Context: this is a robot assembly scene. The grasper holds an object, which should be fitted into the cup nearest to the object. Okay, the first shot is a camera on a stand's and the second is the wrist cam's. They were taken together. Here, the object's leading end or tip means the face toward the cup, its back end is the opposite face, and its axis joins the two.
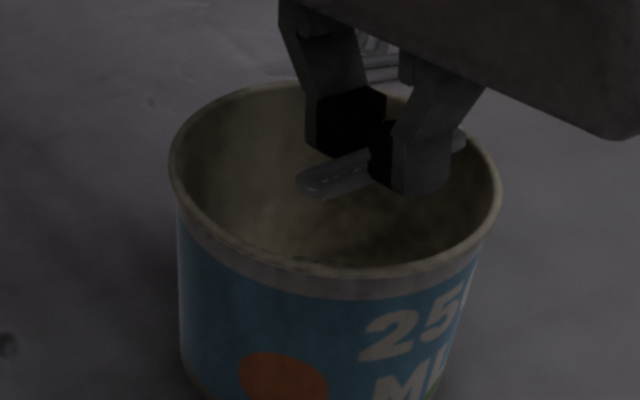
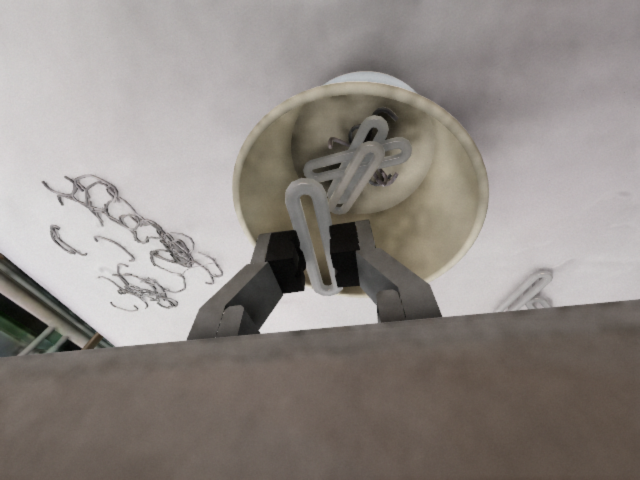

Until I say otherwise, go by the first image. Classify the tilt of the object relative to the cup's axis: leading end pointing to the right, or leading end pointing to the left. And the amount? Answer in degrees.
6° right
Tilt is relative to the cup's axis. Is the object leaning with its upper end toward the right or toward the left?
Its upper end is leaning toward the left.
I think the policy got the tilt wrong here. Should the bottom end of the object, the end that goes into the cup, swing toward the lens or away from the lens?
away
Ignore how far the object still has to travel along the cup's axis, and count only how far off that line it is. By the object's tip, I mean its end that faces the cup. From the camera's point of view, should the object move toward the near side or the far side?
Toward the far side.
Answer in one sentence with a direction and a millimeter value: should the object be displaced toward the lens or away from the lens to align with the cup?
It should be displaced 4.8 mm away from the lens.
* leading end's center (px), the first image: (382, 166)
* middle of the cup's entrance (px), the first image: (336, 167)
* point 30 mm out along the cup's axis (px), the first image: (349, 77)
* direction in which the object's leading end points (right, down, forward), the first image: [-0.02, 0.89, 0.46]
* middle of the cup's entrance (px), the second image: (349, 223)
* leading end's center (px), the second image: (318, 244)
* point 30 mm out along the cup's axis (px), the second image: (340, 281)
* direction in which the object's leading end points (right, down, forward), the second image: [0.01, -0.66, 0.75]
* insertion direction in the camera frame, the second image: [0.17, -0.65, 0.74]
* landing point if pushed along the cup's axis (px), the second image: (320, 235)
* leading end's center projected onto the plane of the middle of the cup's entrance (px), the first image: (380, 183)
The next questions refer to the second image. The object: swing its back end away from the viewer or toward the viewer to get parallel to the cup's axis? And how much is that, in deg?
1° away
